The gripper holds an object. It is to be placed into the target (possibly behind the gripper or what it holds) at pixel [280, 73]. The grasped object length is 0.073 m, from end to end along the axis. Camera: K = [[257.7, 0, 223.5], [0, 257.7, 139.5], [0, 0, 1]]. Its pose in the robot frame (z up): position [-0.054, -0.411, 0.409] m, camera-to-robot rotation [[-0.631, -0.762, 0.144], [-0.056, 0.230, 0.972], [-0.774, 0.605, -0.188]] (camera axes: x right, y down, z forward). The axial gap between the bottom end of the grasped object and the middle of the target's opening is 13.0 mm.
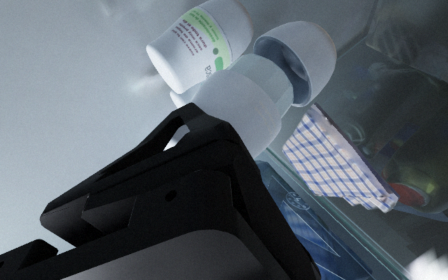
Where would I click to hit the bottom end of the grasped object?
[263, 84]
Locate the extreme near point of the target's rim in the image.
[298, 60]
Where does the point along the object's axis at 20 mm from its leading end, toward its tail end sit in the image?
[244, 104]
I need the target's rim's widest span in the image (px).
75
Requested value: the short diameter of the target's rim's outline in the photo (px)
38
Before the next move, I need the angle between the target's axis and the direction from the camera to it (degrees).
61
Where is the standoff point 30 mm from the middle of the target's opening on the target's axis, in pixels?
[245, 100]
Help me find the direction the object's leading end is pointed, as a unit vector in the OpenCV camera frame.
[0.62, -0.71, 0.34]
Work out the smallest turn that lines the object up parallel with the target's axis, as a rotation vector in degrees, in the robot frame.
[-8, 12, 0]
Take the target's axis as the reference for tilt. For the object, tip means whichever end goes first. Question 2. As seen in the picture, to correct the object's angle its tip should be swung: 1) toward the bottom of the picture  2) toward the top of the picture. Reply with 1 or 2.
1
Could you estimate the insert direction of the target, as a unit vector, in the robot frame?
[0.00, 0.00, -1.00]
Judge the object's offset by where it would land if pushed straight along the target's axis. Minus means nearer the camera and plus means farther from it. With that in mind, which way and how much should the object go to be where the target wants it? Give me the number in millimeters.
-2 mm
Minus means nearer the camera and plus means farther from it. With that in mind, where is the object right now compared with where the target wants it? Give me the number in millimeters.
+2 mm
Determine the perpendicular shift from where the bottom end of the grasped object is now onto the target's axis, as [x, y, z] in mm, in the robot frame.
[-1.8, -1.9, 0.0]
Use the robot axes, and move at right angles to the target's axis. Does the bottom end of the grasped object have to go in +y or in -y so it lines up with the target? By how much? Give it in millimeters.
2 mm -y
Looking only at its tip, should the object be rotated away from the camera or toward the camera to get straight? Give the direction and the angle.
Toward the camera, 10°
